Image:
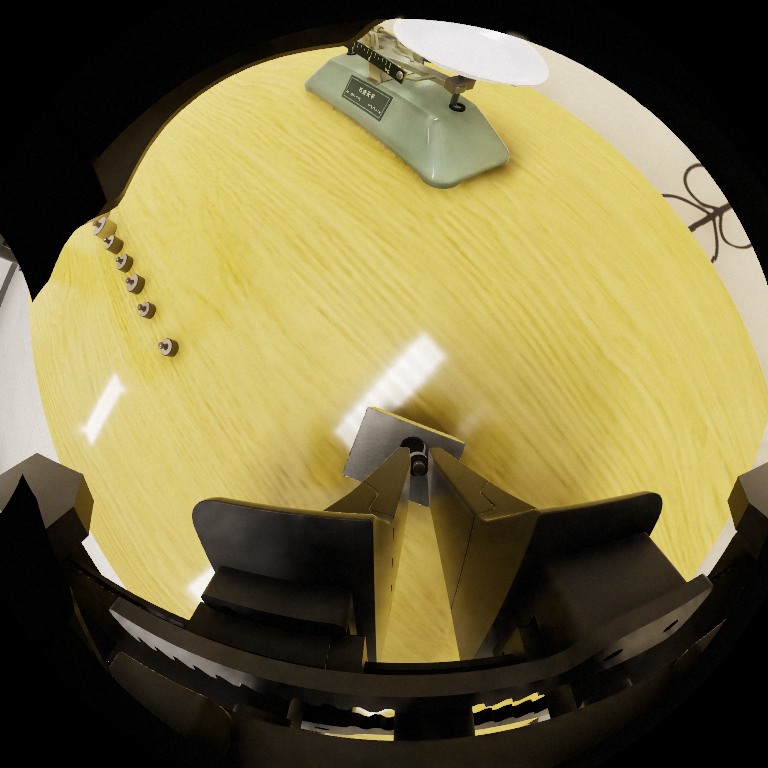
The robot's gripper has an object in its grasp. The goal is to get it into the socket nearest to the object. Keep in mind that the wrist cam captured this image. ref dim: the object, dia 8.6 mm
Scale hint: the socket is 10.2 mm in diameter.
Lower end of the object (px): [417, 462]
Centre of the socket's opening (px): [412, 449]
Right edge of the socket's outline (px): [425, 449]
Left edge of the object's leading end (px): [406, 462]
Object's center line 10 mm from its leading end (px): [418, 467]
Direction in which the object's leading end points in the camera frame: [0.04, 0.06, 1.00]
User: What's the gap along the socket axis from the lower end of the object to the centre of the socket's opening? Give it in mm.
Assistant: Unclear when looking along the axis: probably 0 to 4 mm. A look from the side would settle it.
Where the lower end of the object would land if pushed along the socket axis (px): [416, 461]
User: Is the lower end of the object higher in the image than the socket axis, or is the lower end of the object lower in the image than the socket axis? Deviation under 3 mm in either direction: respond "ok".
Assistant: Lower
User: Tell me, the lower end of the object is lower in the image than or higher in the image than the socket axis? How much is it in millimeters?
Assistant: Lower, 5 mm
